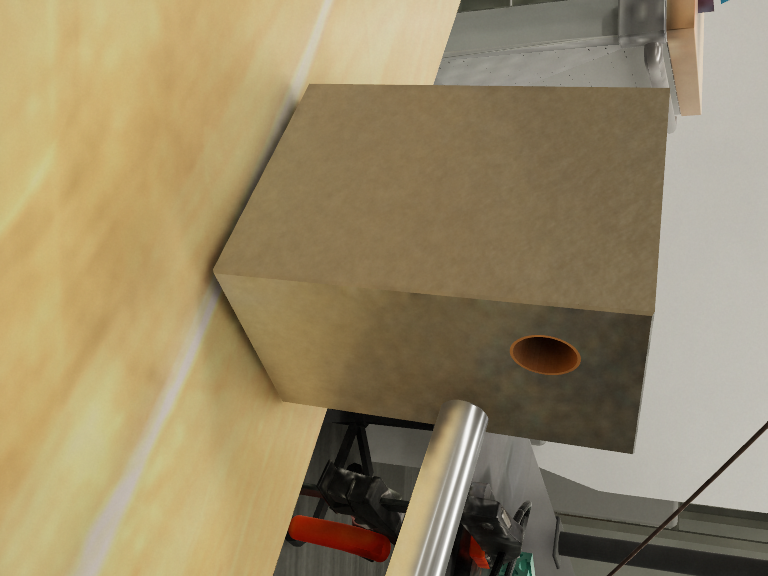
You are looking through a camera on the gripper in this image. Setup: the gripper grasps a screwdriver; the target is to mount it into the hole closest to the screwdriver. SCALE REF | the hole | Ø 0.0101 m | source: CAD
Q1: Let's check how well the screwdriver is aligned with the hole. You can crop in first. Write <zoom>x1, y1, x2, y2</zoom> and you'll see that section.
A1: <zoom>300, 236, 640, 576</zoom>
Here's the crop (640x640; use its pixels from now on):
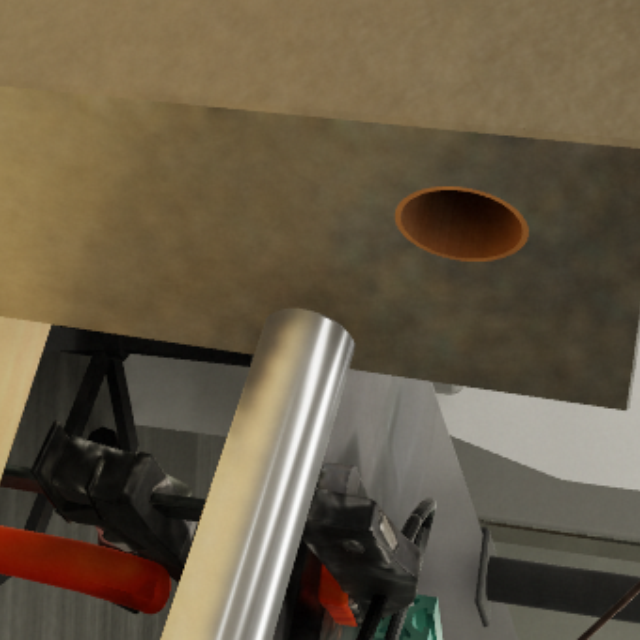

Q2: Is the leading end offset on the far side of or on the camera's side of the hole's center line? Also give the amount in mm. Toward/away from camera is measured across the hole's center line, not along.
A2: 8 mm to the far side
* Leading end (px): (311, 330)
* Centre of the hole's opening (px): (460, 225)
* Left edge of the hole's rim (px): (400, 212)
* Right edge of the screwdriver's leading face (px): (356, 342)
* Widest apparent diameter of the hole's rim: 123 px
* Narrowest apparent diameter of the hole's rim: 66 px
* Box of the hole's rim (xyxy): [400, 190, 522, 258]
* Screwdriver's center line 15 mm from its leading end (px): (262, 489)
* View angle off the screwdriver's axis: 62°
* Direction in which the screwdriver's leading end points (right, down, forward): [0.32, -0.76, 0.56]
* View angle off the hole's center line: 56°
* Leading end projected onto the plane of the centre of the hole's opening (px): (330, 245)
